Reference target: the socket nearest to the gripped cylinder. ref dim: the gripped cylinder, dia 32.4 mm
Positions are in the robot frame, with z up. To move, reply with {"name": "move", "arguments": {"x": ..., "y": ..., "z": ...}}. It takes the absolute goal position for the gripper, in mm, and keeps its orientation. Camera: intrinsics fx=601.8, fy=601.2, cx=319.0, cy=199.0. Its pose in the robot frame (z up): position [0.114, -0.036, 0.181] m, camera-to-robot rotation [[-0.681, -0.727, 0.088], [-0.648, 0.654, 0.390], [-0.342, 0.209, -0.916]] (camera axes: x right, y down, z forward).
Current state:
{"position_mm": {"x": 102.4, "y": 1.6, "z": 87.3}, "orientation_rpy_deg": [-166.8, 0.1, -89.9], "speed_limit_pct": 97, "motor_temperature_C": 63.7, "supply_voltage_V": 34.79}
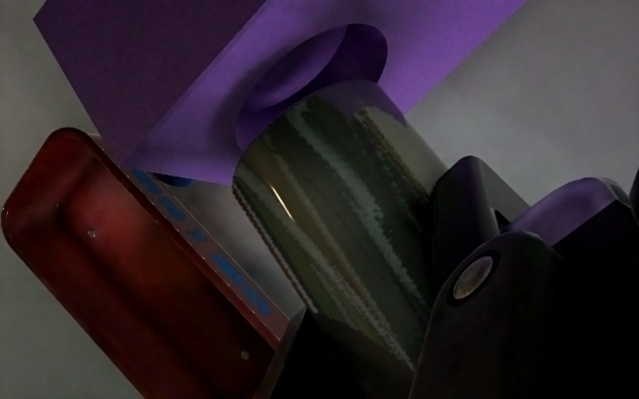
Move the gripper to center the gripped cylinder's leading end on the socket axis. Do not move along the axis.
{"name": "move", "arguments": {"x": 100.7, "y": -2.9, "z": 81.7}}
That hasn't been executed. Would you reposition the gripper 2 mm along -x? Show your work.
Now at {"x": 102.4, "y": 1.6, "z": 87.3}
Move by {"x": -2.0, "y": 0.0, "z": 0.0}
x: 102.4 - 2.0 = 100.4
y: 1.6 + 0.0 = 1.6
z: 87.3 + 0.0 = 87.3
Answer: {"name": "move", "arguments": {"x": 100.4, "y": 1.6, "z": 87.3}}
